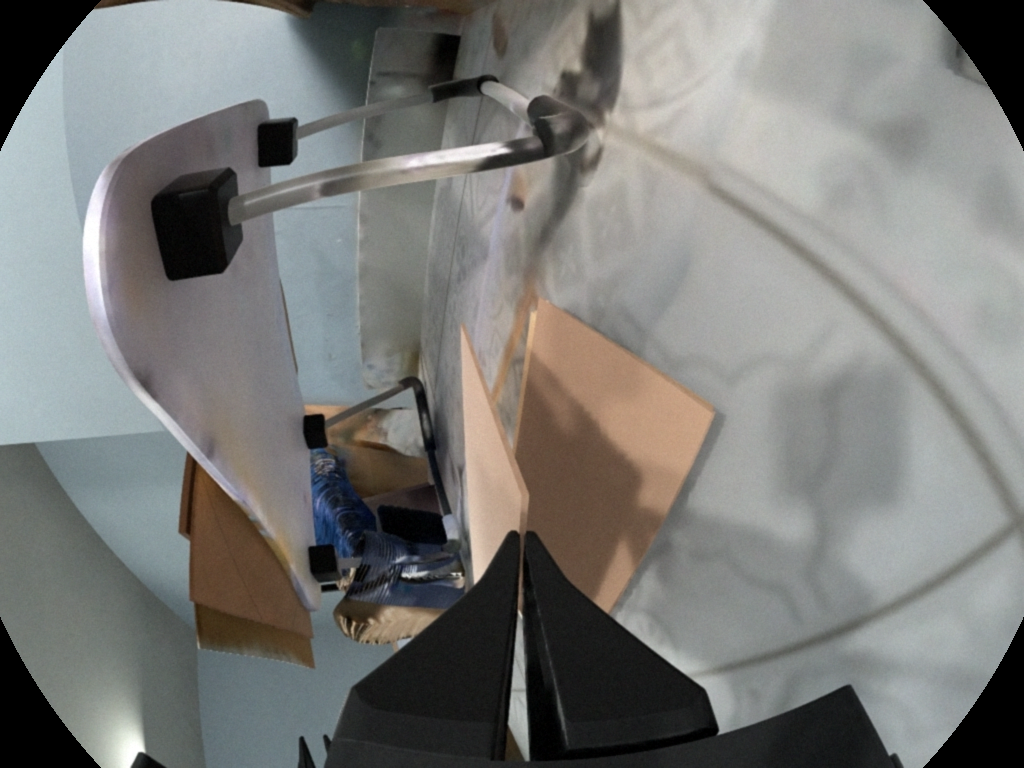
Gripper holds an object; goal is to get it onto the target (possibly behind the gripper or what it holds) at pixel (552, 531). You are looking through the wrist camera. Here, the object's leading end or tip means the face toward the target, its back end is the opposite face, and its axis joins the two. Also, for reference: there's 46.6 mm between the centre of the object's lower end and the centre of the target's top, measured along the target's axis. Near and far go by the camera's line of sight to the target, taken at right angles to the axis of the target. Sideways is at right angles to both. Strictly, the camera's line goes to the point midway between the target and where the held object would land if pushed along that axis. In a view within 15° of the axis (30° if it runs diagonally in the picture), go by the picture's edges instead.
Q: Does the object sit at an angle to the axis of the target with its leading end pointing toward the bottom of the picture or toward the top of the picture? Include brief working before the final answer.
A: Leading end at (487, 570)
10 mm back along its center line: (471, 572)
If it were straight, that would be at (471, 574)
The difference has a component of 1.4 px toward the top of the picture
At about 1.6 px/mm, that's 1.4 / 1.6 = 0.9 mm
Its back end leans asin(0.9 / 10) = 5° that way, so its leading end points toward the bottom of the picture
Final answer: Down
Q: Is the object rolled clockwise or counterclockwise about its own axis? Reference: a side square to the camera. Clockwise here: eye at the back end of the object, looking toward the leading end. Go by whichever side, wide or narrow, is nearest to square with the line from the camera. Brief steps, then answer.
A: Across its leading end, its midline runs from (470, 495) to (512, 670)
Square to the camera, that would run from (470, 467) to (506, 672)
So it's rolled about 33° counterclockwise
Final answer: Counterclockwise
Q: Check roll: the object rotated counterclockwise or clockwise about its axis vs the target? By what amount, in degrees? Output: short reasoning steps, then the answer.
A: Across its leading end, its midline runs from (470, 495) to (512, 670)
Matched to the target, that would run from (470, 493) to (512, 670)
So it's rolled about 1° counterclockwise
Final answer: 1 degree counterclockwise
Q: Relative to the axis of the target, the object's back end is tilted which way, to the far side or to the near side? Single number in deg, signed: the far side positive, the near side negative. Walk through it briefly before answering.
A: If it were straight, the object would be seen about 76° from end-on
It's seen about 85° from end-on
Its back end leans 85 - 76 = 9° to the far side, so its leading end points to the near side
Final answer: 9
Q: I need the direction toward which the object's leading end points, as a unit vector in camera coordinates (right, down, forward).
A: [0.97, -0.08, 0.21]
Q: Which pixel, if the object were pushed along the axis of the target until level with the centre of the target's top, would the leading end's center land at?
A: (555, 551)
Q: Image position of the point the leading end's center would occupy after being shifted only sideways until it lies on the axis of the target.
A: (484, 548)
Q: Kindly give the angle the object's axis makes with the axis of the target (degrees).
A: 10
